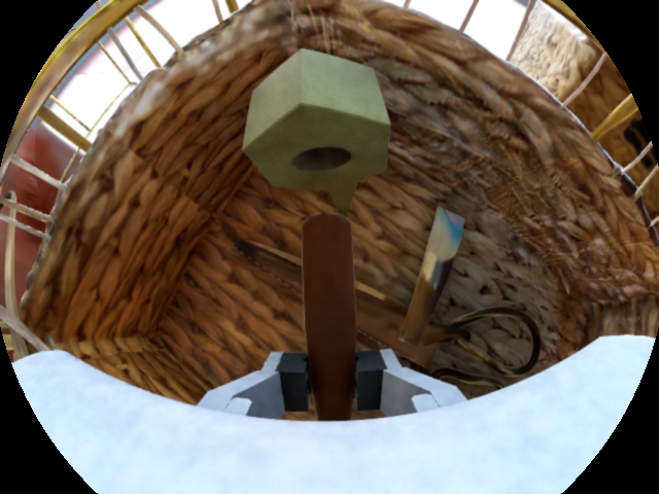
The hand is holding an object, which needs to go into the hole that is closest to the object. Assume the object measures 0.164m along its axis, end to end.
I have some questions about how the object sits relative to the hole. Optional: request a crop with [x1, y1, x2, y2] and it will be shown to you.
[140, 90, 490, 440]
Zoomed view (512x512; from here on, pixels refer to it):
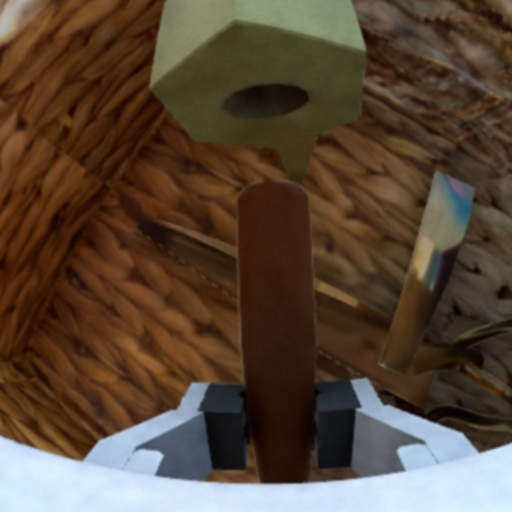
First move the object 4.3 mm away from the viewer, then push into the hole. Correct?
Not yet. Tilt the object's rear end 15 degrees toward the viewer, pivoting on its leading end. Then make that move, and push it straight in.
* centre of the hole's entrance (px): (264, 102)
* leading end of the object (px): (271, 182)
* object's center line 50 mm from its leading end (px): (279, 387)
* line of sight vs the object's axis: 84 degrees
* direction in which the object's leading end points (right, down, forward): [-0.03, -1.00, -0.04]
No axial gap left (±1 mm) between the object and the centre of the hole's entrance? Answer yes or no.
no
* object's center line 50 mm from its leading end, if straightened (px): (286, 408)
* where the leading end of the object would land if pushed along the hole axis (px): (265, 92)
